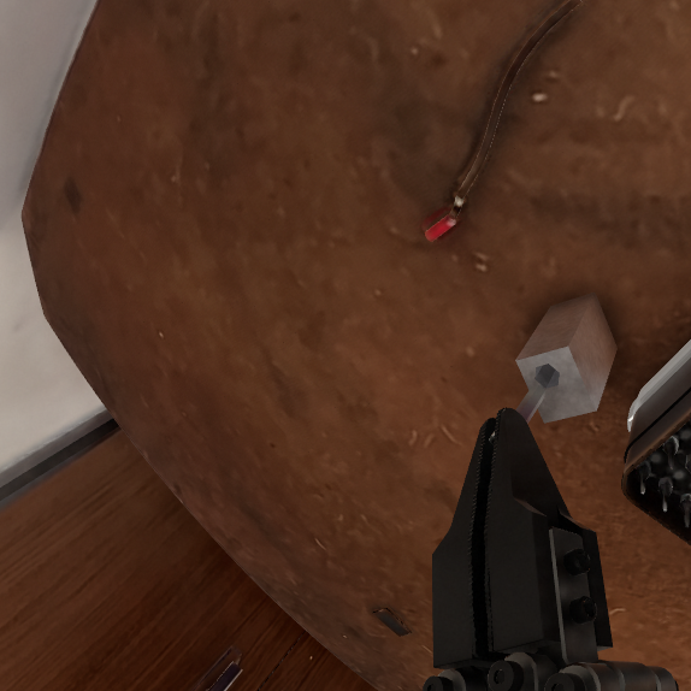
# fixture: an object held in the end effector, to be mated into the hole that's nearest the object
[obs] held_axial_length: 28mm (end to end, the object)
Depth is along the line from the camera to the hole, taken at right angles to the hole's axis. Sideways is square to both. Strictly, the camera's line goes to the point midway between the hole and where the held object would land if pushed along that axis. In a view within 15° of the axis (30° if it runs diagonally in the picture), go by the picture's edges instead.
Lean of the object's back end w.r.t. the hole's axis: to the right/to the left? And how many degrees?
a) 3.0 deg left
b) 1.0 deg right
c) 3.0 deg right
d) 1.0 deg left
a

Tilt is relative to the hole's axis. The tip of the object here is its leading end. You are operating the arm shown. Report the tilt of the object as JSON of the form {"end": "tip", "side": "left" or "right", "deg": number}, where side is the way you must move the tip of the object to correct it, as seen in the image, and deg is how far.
{"end": "tip", "side": "left", "deg": 3.0}

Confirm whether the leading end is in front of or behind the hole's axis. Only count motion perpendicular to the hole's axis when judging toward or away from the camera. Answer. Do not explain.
behind

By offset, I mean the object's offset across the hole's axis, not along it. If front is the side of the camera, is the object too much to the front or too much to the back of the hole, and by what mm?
Too much to the back, 4.1 mm.

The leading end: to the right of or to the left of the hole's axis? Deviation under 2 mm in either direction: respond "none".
none
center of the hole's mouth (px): [547, 376]
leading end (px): [538, 392]
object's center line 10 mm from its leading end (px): [526, 409]
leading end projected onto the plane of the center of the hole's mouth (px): [540, 387]
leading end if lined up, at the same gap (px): [544, 381]
